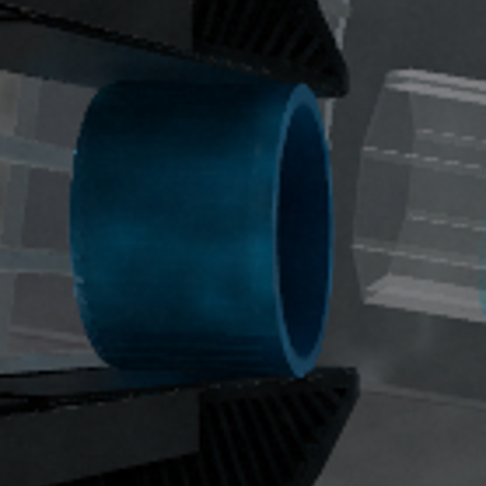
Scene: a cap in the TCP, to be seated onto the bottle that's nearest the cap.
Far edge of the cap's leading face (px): [333, 236]

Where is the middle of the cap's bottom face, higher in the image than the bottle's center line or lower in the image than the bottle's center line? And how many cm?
Lower, 0.65 cm
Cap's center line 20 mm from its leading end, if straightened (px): [122, 202]
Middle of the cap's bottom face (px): [306, 232]
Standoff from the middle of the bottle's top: 0.79 cm

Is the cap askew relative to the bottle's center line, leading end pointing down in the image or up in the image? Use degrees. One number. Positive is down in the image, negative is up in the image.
-8

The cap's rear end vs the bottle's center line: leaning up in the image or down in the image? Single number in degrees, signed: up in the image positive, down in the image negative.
-8
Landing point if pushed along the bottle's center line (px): [379, 244]

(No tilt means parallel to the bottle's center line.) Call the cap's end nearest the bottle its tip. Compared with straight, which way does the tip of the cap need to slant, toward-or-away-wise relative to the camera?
Toward the camera

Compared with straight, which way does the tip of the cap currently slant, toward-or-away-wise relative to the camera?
Away from the camera
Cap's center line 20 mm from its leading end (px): [115, 227]
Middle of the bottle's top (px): [386, 184]
